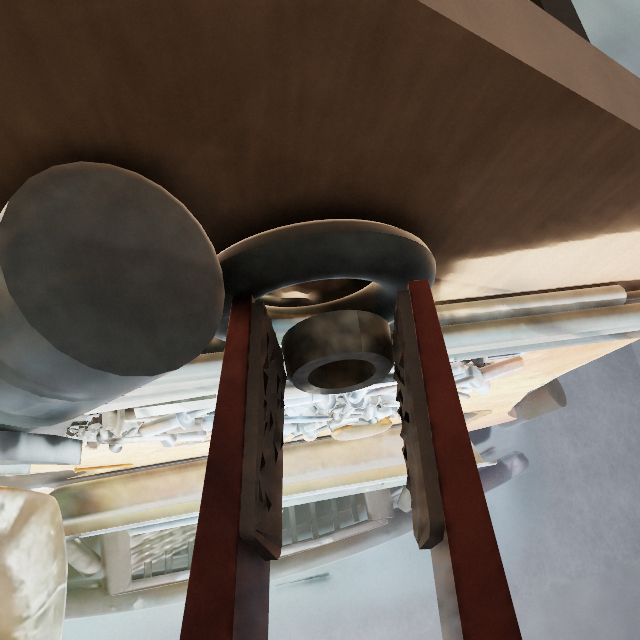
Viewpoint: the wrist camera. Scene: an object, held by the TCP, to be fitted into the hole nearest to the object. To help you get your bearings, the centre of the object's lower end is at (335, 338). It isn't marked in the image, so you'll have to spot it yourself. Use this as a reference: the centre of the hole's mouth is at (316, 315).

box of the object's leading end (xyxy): [281, 309, 389, 363]
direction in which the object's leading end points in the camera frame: [-0.13, -0.86, 0.50]
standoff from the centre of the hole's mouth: 5.1 mm
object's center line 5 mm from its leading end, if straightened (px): (339, 361)
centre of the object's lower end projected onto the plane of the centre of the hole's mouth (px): (331, 316)
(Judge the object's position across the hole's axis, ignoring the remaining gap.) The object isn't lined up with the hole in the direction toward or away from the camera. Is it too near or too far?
Too far
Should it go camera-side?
Yes.
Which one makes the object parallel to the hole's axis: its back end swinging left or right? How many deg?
right, 0.6°
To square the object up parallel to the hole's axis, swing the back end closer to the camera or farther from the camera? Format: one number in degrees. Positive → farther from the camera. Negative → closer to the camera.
10.8
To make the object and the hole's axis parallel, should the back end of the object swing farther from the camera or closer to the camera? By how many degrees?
farther, 10.8°
